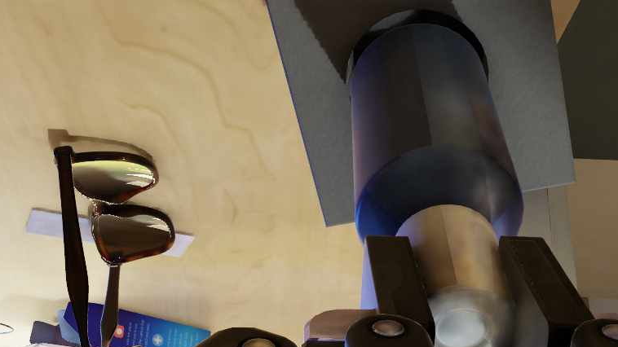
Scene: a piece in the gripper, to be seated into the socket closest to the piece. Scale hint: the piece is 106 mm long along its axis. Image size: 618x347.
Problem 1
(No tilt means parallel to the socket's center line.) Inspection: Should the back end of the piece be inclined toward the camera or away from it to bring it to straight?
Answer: The back end should be inclined 8° toward the camera.

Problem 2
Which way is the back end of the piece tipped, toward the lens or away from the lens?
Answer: Away from the lens

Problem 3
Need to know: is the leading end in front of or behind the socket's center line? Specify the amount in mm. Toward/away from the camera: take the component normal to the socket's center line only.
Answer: In front, 0.3 mm

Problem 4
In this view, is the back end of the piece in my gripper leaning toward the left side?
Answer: No

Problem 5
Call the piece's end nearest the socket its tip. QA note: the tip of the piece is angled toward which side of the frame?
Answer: Left

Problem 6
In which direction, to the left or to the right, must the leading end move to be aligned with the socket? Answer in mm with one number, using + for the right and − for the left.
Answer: +0.1

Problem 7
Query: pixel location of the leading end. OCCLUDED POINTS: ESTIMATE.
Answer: (416, 81)

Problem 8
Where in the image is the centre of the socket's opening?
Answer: (416, 78)

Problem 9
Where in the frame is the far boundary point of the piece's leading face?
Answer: (412, 138)

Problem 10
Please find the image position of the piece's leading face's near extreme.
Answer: (420, 20)

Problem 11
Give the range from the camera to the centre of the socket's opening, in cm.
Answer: 25.6 cm

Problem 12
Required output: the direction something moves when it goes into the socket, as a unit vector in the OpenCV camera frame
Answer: [0.14, -0.44, 0.89]

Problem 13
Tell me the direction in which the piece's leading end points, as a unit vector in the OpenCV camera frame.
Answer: [0.03, -0.56, 0.83]

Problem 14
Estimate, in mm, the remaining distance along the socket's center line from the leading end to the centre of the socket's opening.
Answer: 3.8 mm

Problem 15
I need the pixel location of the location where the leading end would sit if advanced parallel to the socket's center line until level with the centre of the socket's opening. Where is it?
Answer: (416, 77)

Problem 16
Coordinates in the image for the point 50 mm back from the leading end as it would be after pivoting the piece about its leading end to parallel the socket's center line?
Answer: (412, 145)
